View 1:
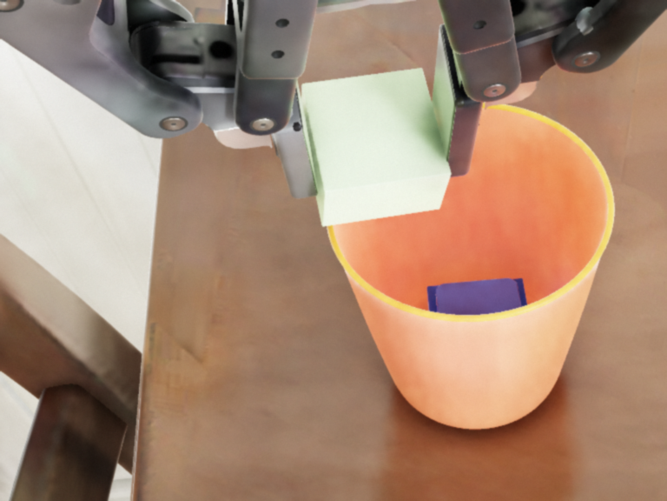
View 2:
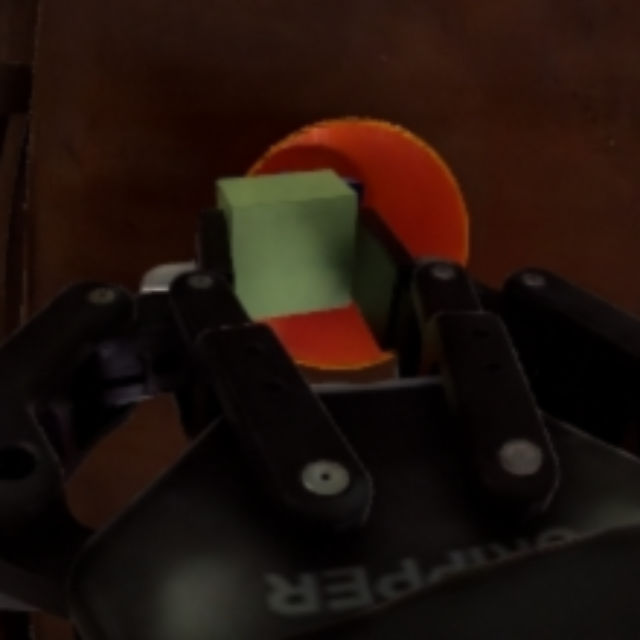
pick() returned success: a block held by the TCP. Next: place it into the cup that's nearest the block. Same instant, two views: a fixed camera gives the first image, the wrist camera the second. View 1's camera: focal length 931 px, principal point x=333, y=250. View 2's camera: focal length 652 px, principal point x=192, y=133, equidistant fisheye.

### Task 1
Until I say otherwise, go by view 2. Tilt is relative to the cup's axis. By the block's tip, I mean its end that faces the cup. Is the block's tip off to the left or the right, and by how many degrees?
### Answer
The left, 9°

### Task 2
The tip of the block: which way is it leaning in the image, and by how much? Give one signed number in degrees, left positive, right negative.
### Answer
9°

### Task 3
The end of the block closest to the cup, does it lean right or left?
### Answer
It leans left.

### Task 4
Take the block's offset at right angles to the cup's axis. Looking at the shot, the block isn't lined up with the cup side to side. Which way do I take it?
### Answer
Right

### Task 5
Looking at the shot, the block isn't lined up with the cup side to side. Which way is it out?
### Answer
Left

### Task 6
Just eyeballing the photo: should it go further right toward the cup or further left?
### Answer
It should go further right.

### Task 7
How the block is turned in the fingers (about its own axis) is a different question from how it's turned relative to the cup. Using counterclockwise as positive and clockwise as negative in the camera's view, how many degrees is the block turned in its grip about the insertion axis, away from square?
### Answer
+4°

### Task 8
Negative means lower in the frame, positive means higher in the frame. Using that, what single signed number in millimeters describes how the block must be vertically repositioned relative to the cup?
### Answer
-8 mm

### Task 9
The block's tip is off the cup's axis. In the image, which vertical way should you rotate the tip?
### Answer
Down

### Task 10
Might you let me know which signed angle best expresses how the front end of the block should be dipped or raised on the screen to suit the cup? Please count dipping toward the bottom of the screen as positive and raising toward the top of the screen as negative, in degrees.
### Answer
+14°
